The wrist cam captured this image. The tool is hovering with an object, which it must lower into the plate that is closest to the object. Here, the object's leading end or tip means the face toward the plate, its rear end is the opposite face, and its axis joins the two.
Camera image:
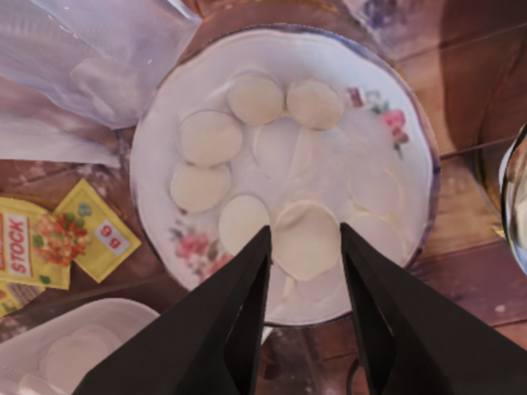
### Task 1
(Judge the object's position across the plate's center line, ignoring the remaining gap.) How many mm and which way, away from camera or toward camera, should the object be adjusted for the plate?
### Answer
10 mm toward the camera.
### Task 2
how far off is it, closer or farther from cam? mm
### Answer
farther, 10 mm
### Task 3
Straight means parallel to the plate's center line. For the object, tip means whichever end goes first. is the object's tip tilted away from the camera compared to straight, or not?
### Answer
no
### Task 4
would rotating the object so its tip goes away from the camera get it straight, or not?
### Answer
yes
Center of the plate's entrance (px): (280, 201)
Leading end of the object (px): (305, 241)
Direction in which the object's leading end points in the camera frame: [0.06, -0.46, 0.89]
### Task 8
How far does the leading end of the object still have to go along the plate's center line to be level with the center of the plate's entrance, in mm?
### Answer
Can't tell exactly from this far: roughly 26 to 41 mm. A closer look would help.
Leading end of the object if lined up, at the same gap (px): (272, 215)
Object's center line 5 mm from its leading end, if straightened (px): (305, 245)
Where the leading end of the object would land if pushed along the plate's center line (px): (307, 221)
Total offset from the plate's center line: 25 mm
